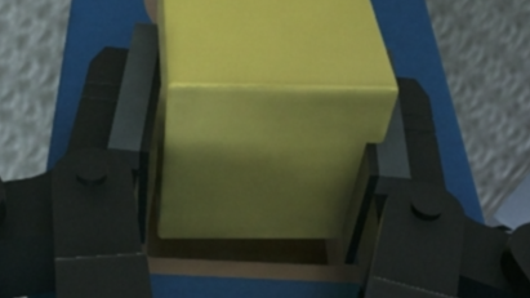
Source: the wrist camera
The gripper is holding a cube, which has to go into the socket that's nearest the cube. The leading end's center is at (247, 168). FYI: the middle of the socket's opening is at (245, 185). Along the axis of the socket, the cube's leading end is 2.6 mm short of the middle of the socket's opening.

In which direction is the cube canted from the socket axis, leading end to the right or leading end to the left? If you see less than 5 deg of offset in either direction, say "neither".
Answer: neither
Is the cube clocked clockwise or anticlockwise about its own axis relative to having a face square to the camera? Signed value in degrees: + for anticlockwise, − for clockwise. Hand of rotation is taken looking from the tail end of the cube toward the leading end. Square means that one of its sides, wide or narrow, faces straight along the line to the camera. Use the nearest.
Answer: +12
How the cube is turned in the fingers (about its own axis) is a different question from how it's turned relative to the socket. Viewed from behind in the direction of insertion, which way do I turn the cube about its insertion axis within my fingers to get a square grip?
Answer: Clockwise
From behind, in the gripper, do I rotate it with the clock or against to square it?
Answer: with
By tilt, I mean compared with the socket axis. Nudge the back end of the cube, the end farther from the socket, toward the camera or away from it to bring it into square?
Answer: Toward the camera
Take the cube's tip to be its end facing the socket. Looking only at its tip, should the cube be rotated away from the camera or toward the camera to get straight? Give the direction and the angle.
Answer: Away from the camera, 2°
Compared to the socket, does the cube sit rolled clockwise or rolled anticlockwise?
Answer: anticlockwise
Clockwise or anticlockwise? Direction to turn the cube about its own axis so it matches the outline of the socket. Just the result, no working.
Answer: clockwise
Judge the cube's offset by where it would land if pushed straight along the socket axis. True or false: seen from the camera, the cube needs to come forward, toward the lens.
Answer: True
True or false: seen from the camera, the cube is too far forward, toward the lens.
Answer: False
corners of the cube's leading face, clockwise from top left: (151, 104), (324, 107), (354, 240), (157, 240)
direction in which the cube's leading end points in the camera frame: [-0.09, 0.69, 0.72]
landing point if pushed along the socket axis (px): (246, 177)
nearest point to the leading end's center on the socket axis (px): (247, 176)
